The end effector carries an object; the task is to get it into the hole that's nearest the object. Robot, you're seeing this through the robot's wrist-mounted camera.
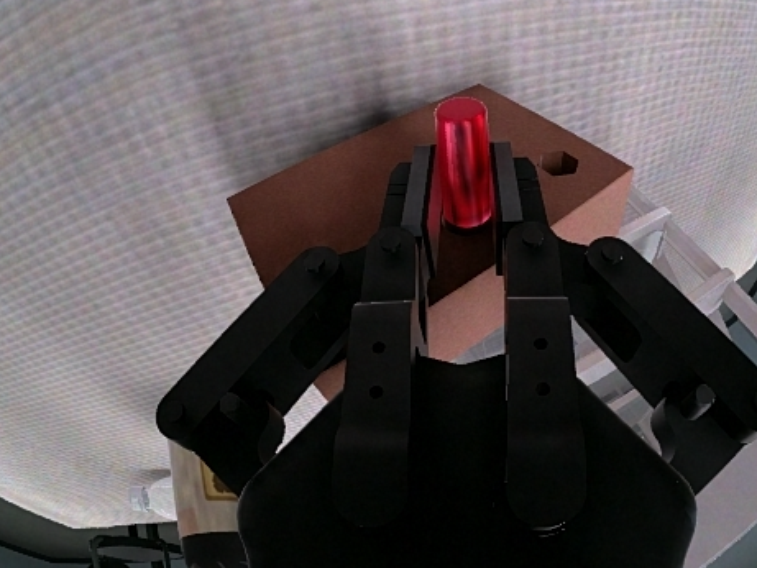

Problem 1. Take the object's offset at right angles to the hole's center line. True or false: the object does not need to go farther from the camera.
True
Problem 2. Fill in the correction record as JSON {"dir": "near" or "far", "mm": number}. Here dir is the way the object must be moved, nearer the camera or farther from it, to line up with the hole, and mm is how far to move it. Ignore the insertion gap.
{"dir": "near", "mm": 2.3}
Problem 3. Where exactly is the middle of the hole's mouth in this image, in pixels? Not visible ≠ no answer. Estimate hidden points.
(467, 217)
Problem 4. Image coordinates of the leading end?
(467, 210)
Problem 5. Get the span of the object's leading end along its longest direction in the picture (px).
48
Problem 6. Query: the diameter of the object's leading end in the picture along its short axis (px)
33
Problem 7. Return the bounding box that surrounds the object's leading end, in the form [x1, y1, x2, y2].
[443, 194, 491, 227]
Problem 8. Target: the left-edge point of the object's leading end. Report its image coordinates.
(443, 212)
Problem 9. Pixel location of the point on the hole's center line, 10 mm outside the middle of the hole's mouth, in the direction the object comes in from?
(465, 195)
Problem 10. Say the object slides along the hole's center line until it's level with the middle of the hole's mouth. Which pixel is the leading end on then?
(467, 212)
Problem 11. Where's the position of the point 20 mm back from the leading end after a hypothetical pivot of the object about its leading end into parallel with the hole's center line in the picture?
(464, 165)
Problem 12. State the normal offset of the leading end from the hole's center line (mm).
2.3
